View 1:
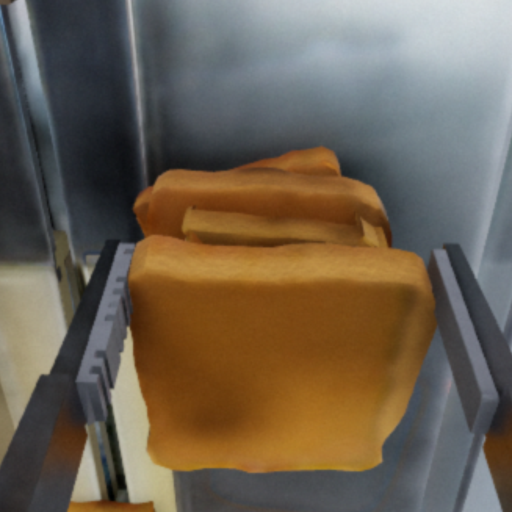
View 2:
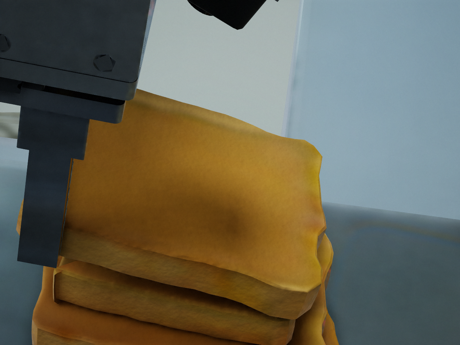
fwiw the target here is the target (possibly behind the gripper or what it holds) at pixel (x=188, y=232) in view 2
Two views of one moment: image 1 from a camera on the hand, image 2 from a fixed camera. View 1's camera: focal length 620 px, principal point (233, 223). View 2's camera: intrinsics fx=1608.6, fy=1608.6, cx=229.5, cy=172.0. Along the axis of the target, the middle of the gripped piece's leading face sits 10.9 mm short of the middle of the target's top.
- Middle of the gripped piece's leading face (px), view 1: (272, 354)
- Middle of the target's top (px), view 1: (276, 338)
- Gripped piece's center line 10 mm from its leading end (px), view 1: (272, 383)
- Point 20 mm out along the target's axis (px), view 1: (277, 387)
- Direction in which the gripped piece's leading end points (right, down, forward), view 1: [0.04, -0.66, 0.75]
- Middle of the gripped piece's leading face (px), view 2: (179, 208)
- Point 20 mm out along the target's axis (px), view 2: (193, 185)
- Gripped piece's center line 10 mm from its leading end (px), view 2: (186, 185)
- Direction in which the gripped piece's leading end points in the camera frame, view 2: [-0.25, 0.74, 0.63]
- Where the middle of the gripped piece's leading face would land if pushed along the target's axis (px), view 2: (176, 233)
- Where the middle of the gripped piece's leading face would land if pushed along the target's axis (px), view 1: (272, 328)
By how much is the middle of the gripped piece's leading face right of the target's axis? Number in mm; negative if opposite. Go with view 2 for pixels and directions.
-3.8
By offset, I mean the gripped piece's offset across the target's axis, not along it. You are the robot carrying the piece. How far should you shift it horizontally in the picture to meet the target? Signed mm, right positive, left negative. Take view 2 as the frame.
+3.8 mm
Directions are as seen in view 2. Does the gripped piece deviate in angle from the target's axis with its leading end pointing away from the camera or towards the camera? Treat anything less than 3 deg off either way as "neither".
neither
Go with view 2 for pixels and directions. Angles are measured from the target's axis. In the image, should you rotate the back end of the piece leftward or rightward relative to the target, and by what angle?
Leftward, 9°
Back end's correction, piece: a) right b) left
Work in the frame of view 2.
b
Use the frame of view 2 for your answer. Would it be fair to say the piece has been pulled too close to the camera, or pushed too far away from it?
pulled
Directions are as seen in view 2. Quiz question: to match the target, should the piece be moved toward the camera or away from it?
Away from it
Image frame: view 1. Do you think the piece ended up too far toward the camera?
Yes
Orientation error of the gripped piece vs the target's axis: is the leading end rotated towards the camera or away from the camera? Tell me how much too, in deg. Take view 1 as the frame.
Towards, 9 deg
